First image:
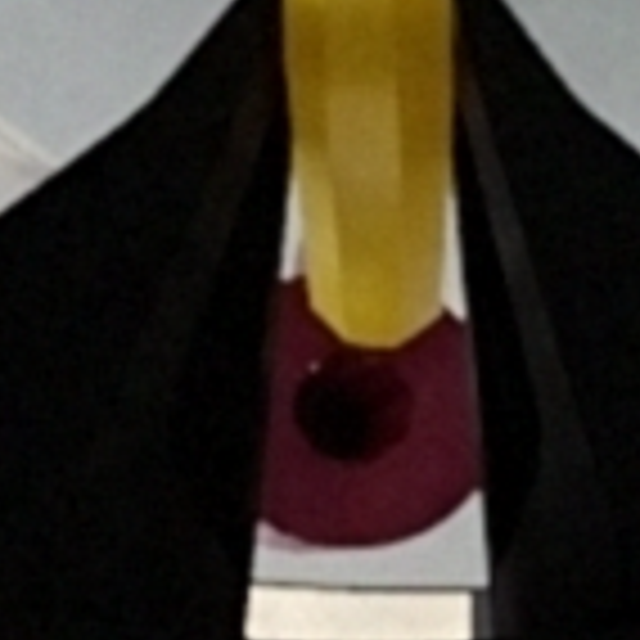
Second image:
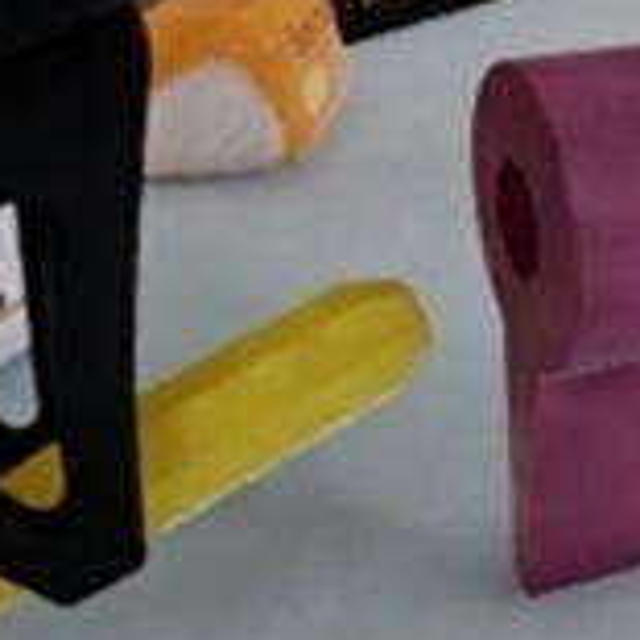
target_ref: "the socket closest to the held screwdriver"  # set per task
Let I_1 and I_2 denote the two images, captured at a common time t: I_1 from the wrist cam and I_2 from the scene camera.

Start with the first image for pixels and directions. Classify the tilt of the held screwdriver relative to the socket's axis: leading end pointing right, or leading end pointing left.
right

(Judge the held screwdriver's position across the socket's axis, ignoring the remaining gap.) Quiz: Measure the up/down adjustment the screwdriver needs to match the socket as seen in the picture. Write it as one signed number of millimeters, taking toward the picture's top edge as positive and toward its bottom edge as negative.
-12.0 mm

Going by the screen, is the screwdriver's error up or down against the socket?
The error is up on the screen.

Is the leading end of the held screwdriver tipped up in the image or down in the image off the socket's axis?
down
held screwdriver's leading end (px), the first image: (380, 314)
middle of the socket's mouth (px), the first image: (354, 406)
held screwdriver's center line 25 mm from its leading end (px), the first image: (376, 229)
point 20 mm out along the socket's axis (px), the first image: (387, 386)
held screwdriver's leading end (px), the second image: (413, 311)
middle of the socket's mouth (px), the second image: (516, 220)
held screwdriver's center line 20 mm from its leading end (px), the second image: (303, 375)
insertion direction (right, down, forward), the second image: [0.94, -0.14, 0.29]
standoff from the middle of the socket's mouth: 17.7 mm
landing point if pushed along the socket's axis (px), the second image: (520, 291)
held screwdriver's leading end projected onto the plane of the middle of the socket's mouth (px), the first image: (352, 339)

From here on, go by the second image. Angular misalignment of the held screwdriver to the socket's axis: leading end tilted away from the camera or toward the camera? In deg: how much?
8.4° away
